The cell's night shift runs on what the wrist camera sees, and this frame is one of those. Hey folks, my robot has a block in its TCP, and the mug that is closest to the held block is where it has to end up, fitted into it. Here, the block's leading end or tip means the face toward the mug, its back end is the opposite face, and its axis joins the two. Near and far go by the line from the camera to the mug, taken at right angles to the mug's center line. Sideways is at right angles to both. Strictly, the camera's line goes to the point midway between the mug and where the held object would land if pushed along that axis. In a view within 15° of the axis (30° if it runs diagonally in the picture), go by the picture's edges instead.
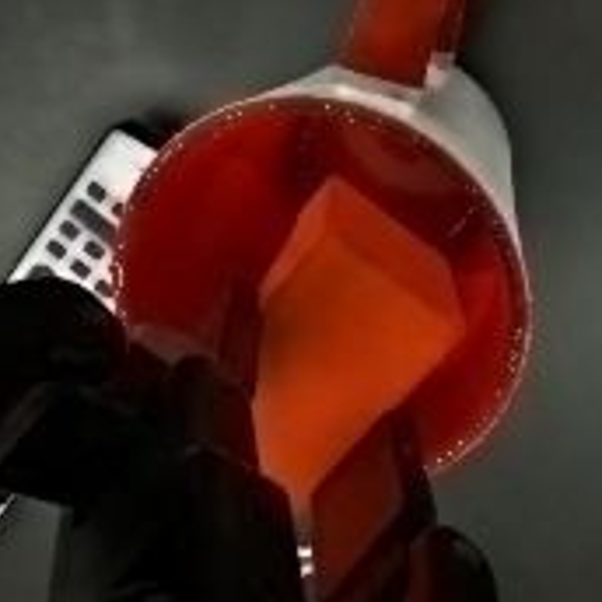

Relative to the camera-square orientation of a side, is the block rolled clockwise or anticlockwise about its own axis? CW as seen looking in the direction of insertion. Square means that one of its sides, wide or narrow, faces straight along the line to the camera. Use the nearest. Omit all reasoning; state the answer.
clockwise
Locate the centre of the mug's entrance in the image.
(309, 307)
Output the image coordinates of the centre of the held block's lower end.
(295, 326)
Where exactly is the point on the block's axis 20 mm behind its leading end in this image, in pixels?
(289, 379)
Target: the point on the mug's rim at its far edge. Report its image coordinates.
(224, 452)
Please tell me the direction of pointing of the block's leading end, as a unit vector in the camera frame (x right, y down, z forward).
[-0.01, -0.24, 0.97]
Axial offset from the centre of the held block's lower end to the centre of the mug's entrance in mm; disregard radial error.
9.6 mm
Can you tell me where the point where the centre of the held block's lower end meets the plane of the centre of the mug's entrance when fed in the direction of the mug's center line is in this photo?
(307, 306)
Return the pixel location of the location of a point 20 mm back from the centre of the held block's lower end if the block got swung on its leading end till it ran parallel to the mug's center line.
(266, 376)
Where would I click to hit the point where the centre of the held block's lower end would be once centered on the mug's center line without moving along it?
(297, 327)
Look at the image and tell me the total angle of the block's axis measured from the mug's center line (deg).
12
